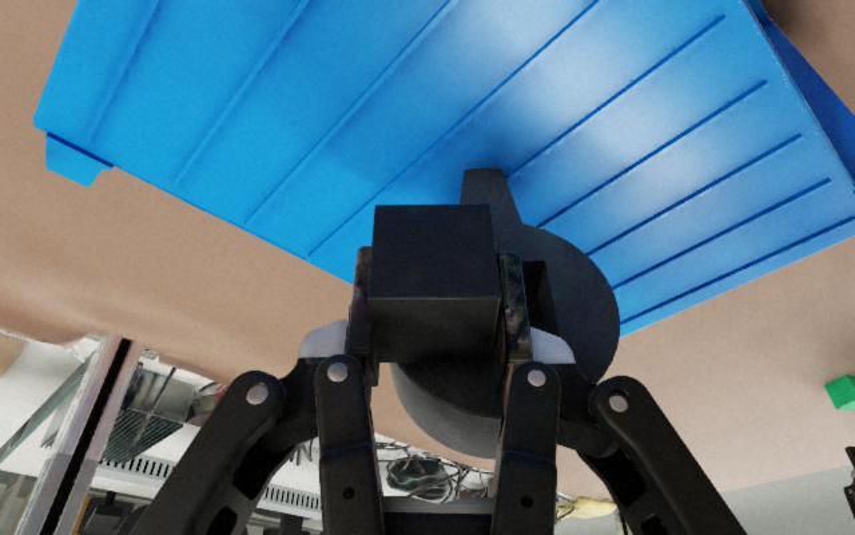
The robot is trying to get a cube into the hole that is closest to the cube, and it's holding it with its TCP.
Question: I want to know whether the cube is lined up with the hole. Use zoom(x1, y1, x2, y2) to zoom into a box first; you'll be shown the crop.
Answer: zoom(150, 30, 630, 510)
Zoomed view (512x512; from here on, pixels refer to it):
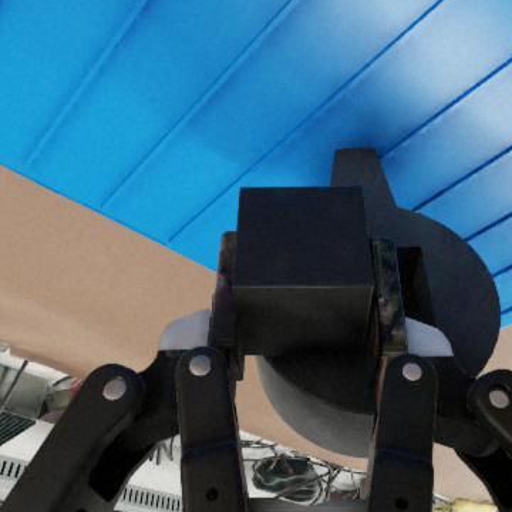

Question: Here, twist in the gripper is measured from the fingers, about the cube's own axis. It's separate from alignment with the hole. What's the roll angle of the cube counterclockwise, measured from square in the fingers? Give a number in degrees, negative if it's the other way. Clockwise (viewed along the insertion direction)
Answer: 1

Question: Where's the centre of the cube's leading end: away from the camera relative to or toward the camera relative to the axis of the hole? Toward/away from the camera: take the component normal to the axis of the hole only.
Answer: Toward

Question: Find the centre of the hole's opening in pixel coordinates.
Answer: (371, 293)

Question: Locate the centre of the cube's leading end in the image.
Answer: (302, 305)

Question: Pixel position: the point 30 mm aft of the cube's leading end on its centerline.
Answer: (301, 244)

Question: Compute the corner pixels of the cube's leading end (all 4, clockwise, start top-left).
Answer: (249, 262), (353, 261), (362, 355), (243, 356)

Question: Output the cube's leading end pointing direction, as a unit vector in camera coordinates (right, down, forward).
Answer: [0.01, 0.63, 0.78]

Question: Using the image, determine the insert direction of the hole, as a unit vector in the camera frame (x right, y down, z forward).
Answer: [0.04, 0.62, 0.78]

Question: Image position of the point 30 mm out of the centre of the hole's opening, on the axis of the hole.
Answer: (378, 232)

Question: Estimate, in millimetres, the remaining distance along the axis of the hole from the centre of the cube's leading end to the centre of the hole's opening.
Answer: 2.0 mm

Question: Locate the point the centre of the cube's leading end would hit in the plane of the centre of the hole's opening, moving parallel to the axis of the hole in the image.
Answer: (302, 309)
